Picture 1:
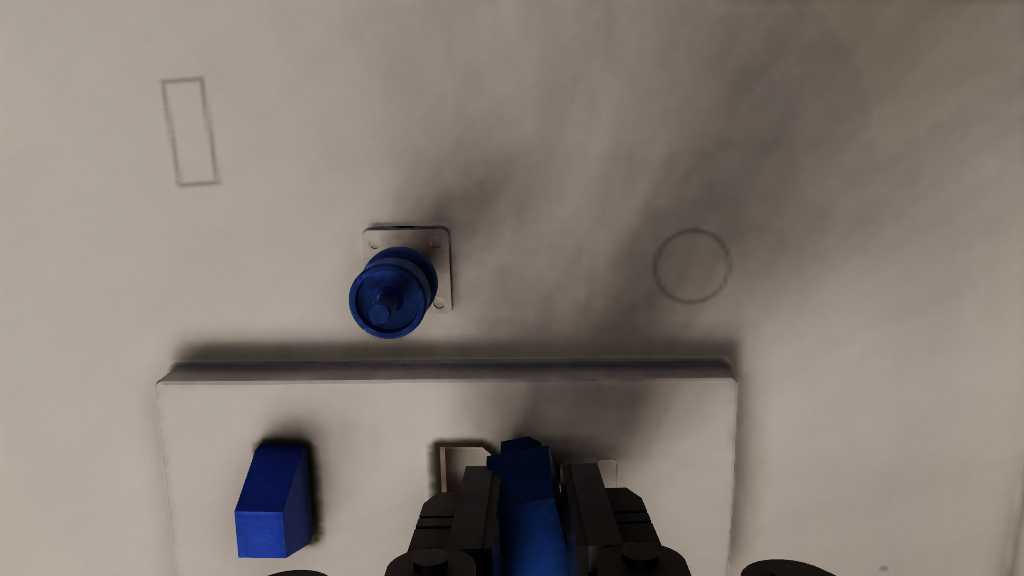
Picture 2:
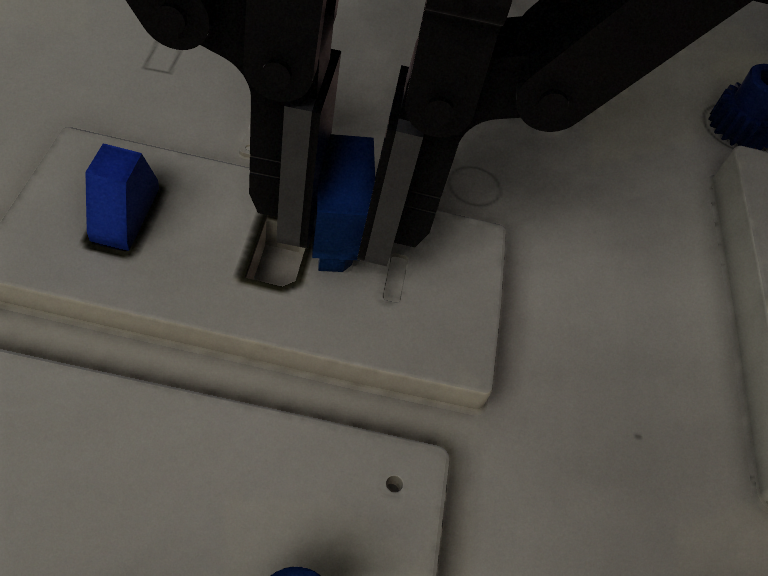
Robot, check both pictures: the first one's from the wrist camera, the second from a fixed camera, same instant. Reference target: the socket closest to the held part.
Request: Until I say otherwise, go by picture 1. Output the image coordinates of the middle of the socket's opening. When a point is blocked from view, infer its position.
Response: [468, 492]
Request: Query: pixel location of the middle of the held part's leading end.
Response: [528, 473]
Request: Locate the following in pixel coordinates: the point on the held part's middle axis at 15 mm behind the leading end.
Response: [530, 517]
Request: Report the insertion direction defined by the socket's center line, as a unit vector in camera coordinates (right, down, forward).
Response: [0.01, -0.23, 0.97]
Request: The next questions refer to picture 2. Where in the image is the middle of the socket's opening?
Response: [279, 250]
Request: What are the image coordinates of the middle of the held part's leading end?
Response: [335, 242]
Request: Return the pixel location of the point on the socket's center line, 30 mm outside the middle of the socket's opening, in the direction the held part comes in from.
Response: [284, 158]
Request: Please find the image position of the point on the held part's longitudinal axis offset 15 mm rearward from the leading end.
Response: [341, 205]
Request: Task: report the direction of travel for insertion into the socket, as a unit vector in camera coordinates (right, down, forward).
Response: [-0.15, 0.58, 0.80]
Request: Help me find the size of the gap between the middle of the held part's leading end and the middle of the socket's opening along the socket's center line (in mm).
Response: 1.5
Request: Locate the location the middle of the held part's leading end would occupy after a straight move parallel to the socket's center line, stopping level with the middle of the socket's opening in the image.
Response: [334, 246]
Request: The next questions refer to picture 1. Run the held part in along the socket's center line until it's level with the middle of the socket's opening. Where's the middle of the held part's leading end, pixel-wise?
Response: [528, 469]
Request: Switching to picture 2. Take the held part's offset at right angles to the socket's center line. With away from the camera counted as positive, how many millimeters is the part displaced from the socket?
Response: 3.1 mm
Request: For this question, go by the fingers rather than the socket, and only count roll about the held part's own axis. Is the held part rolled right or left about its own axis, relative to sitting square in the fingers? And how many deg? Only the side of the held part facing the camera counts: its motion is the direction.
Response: 11 deg right
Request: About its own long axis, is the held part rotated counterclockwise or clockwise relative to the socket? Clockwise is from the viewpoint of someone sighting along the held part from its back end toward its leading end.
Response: counterclockwise
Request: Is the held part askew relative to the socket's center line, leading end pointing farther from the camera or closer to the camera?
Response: farther
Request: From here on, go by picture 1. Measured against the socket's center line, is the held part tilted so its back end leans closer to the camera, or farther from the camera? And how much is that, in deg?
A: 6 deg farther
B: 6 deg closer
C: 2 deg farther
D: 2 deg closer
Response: A
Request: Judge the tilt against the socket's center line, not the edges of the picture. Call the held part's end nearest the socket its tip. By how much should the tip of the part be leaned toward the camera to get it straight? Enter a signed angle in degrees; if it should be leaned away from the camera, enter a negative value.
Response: -6°
